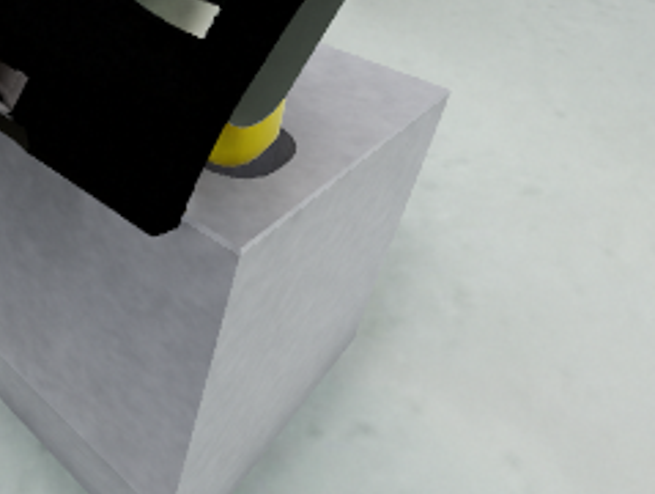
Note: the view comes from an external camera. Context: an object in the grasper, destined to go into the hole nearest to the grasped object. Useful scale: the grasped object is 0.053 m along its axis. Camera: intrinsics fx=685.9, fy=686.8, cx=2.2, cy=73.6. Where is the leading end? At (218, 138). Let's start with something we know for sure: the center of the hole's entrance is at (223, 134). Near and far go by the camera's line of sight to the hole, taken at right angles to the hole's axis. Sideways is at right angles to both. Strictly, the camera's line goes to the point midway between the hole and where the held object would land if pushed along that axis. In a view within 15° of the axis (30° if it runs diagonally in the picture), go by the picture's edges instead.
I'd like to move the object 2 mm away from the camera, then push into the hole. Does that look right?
No. Tilt the object's tail end 3° right and 7° away from the camera, pivoting on its leading end. Then make that move, and slide it straight in.

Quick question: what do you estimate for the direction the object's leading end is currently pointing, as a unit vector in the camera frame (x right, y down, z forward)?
[0.05, 0.84, 0.54]

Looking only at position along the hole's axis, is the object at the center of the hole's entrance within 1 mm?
yes

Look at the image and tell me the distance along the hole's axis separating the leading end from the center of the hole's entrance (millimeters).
0 mm

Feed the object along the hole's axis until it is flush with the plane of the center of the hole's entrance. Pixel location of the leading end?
(217, 141)

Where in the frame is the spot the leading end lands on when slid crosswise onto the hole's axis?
(224, 131)

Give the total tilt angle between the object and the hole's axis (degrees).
8°
